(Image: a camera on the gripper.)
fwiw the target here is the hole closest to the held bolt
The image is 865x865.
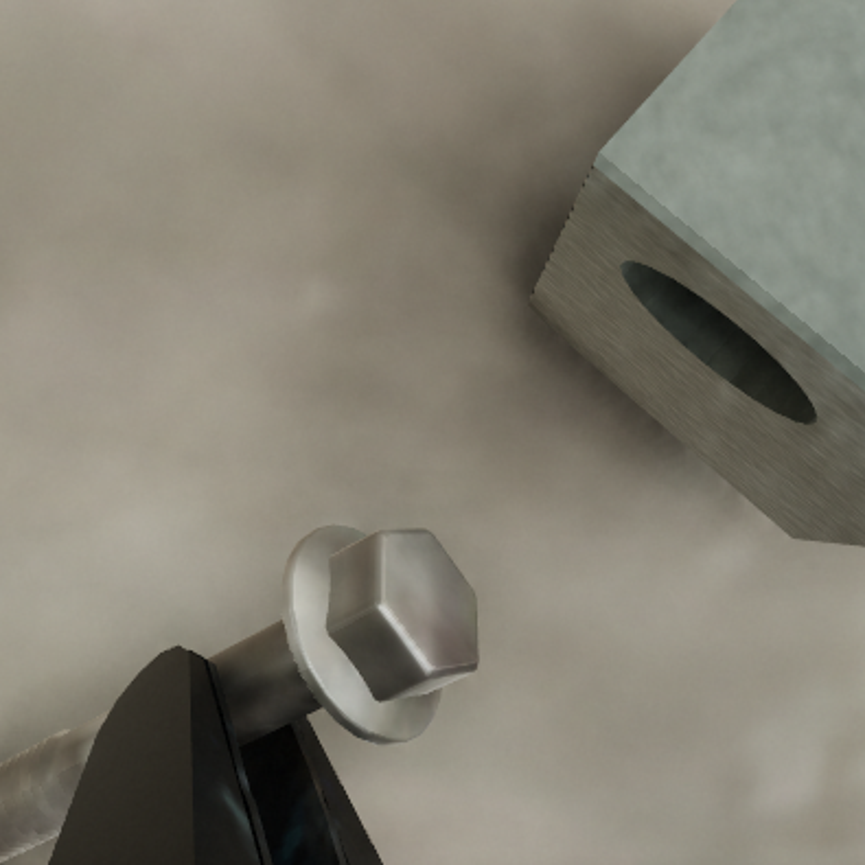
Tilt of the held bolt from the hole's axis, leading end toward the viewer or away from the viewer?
Toward

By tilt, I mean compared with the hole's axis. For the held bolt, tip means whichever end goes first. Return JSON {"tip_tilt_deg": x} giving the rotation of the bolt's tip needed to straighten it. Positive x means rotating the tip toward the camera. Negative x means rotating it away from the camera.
{"tip_tilt_deg": -32}

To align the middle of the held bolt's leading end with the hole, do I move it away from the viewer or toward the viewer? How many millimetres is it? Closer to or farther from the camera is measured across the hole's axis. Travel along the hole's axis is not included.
4 mm away

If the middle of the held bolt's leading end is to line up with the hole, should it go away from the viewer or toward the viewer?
Away
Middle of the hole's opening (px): [715, 342]
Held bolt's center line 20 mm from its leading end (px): [181, 718]
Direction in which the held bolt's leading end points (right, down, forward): [0.70, -0.50, -0.52]
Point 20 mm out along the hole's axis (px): [476, 611]
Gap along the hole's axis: 21 mm
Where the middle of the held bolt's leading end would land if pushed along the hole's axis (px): [693, 304]
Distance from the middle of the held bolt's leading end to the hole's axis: 4 mm
